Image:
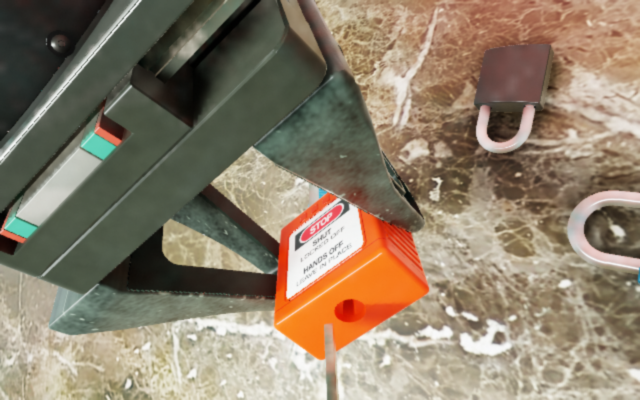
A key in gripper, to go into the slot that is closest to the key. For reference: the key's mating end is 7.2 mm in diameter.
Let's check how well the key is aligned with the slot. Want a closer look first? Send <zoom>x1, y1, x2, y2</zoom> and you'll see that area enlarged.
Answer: <zoom>290, 240, 450, 400</zoom>
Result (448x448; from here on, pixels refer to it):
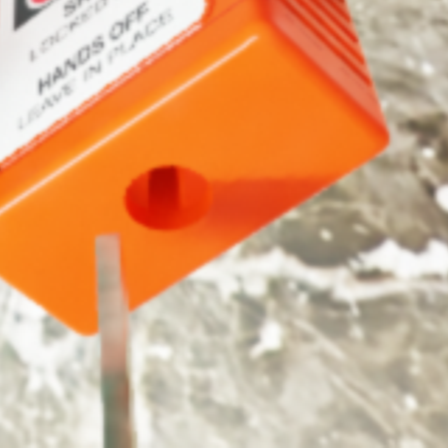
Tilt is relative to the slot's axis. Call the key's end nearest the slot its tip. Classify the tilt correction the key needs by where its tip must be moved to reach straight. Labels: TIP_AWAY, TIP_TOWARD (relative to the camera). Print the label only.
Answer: TIP_TOWARD
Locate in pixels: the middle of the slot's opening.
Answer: [168, 198]
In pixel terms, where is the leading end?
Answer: [110, 244]
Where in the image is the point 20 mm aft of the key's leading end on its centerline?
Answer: [119, 425]
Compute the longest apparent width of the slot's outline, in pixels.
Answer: 89 px
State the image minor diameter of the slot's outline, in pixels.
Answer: 65 px
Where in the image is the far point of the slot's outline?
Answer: [170, 230]
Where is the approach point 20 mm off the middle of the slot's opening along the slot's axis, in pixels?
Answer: [188, 376]
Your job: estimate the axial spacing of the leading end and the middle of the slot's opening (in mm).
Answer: 5 mm
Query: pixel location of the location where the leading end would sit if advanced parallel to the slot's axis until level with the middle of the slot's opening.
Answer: [107, 200]
